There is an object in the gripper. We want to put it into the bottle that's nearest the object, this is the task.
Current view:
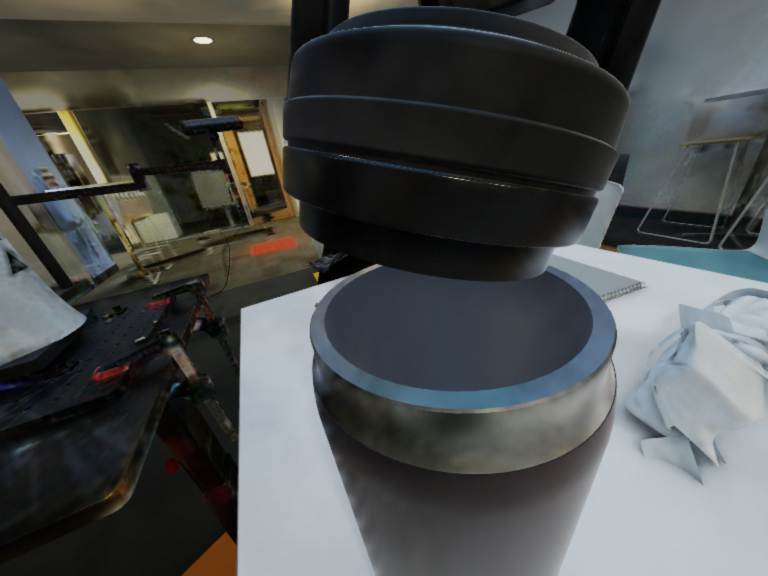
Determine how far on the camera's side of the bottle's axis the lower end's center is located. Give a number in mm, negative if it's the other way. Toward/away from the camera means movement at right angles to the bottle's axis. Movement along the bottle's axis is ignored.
-10
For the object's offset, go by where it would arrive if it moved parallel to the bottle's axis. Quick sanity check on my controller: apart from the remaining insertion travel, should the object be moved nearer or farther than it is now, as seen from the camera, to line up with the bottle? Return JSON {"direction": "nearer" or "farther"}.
{"direction": "nearer"}
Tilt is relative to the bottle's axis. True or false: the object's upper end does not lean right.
false
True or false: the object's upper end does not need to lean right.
true
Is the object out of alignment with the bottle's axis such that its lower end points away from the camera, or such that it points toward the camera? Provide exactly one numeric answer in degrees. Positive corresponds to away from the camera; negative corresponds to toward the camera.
-3.1
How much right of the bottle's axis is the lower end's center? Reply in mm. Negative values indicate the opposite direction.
-6
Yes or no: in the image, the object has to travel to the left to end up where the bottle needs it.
No
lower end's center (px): [419, 232]
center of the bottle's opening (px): [443, 296]
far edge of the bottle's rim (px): [438, 254]
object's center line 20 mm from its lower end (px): [435, 159]
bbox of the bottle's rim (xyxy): [324, 254, 592, 390]
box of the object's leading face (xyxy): [299, 206, 545, 281]
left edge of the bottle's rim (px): [329, 301]
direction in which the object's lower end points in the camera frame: [-0.15, 0.89, 0.43]
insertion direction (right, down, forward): [0.13, 0.89, 0.44]
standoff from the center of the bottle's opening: 17 mm
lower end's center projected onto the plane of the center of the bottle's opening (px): [423, 282]
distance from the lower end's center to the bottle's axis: 11 mm
